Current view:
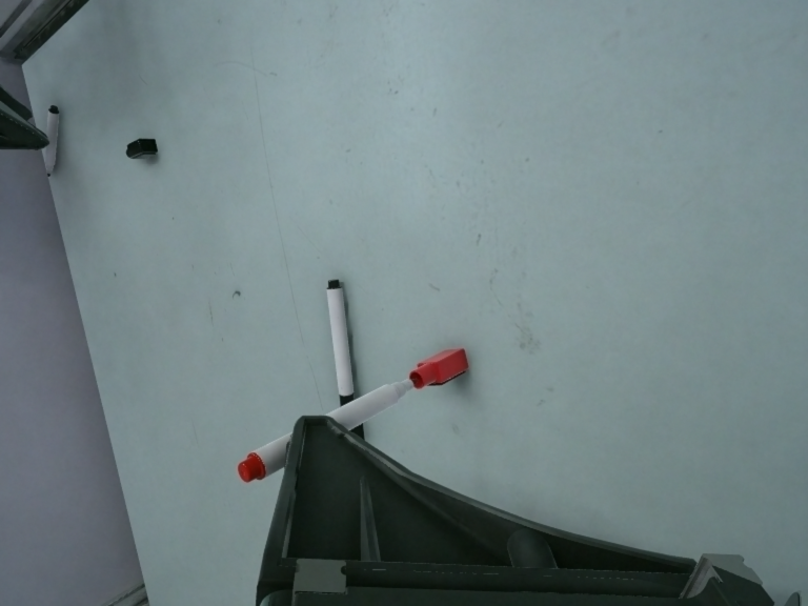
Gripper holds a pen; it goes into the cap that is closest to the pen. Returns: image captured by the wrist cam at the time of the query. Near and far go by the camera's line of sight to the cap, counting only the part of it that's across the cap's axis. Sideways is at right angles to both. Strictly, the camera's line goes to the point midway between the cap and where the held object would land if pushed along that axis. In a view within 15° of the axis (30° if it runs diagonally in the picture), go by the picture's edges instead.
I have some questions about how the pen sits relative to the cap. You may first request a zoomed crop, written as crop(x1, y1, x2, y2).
crop(360, 320, 470, 430)
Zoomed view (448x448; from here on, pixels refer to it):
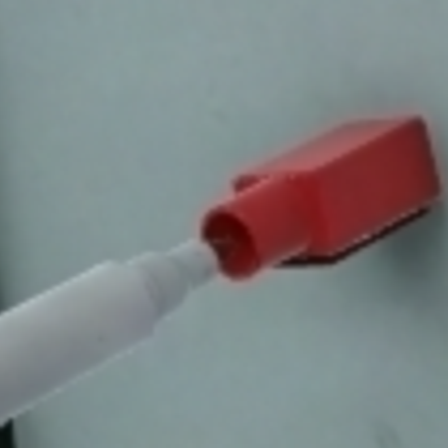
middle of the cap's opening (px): (230, 243)
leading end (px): (231, 245)
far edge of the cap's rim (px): (209, 254)
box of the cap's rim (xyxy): [204, 212, 255, 274]
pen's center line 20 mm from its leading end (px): (111, 309)
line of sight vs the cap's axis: 44 degrees
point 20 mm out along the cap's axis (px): (115, 303)
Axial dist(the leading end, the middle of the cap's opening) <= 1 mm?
no
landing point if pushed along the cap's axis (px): (285, 216)
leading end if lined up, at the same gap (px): (175, 272)
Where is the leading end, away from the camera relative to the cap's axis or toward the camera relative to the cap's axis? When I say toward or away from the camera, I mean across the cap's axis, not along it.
toward
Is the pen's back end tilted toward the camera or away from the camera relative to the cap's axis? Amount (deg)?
1 degree toward
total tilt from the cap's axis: 1 degree
